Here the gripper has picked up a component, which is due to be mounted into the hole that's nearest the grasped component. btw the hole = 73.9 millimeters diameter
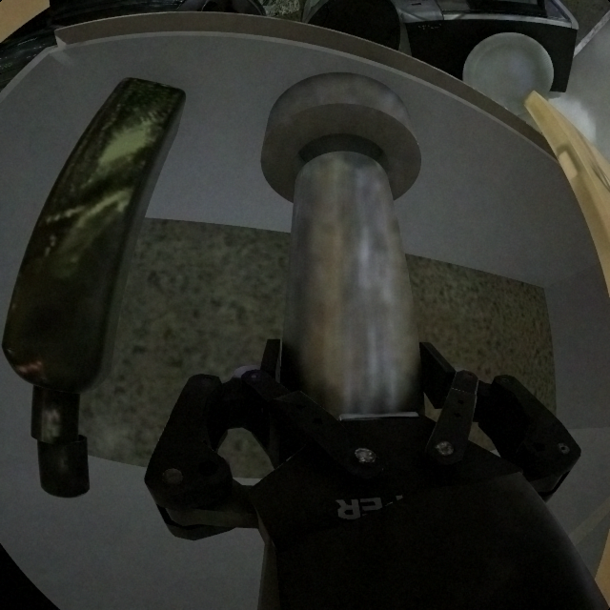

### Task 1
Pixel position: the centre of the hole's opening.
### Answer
(341, 169)

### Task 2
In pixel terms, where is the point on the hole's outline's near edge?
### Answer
(339, 133)

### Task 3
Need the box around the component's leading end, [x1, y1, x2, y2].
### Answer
[295, 150, 388, 215]

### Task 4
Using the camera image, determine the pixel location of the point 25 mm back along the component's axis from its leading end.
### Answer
(343, 210)

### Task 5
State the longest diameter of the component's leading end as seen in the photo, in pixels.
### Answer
93

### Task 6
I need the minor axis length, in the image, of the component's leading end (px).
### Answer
65

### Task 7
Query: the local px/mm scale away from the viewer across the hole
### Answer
0.9

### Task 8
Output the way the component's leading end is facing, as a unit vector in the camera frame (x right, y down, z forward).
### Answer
[0.02, -0.92, 0.38]

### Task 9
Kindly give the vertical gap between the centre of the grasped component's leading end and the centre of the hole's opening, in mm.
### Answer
15

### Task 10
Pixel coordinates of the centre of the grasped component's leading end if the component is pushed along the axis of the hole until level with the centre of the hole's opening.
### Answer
(341, 172)

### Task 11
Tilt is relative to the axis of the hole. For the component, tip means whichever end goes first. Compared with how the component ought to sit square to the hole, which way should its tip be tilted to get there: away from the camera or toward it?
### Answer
Toward it

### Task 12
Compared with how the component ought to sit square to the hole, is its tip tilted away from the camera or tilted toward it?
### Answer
Away from the camera

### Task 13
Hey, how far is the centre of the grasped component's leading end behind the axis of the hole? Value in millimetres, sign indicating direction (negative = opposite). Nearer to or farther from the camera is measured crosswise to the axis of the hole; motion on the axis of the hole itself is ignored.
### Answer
4

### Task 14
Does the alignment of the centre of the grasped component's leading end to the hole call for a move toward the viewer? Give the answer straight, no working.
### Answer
yes

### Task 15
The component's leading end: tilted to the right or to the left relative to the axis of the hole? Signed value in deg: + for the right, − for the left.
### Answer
-2

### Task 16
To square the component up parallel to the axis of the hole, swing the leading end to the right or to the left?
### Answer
right
